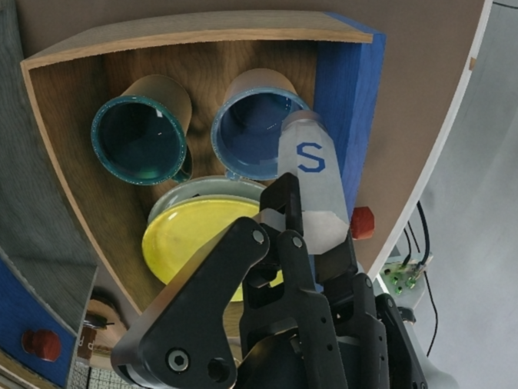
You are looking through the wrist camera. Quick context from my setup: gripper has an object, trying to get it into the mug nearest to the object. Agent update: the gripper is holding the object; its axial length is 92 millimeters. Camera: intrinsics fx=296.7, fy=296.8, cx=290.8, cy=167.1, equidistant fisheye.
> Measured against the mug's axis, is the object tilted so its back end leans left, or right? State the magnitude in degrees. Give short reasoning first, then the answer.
Leading end at [303, 128]
50 mm back along its center line: [307, 175]
If it were straight, that would be at [319, 169]
The difference has a component of 12.6 px left
At about 1.76 px/mm, that's 12.6 / 1.76 = 7.2 mm
Its back end leans asin(7.2 / 50) = 8° that way, so its leading end points right
Answer: left, 8°
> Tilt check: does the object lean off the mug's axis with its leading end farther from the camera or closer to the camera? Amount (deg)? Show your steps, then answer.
Leading end at [303, 128]
50 mm back along its center line: [307, 175]
If it were straight, that would be at [319, 169]
The difference has a component of 3.6 px farther from the camera
At about 1.39 px/mm, that's 3.6 / 1.39 = 2.6 mm
Its back end leans asin(2.6 / 50) = 3° that way, so its leading end points closer to the camera
Answer: closer, 3°
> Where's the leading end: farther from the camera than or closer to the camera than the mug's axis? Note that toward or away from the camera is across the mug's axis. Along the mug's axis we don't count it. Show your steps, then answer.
Leading end at [303, 128], mug at [264, 138]
Gap along the axis ≈ 2.8 mm
Pushed straight in, it lands at [303, 126]
Its miss has a component of 2.5 px closer to the camera
Scale that way ≈ 1.22 px/mm
Offset = 2.5 / 1.22 = 2.0 mm
Answer: closer
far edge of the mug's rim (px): [275, 175]
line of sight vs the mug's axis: 30°
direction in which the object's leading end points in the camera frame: [-0.01, -0.64, 0.76]
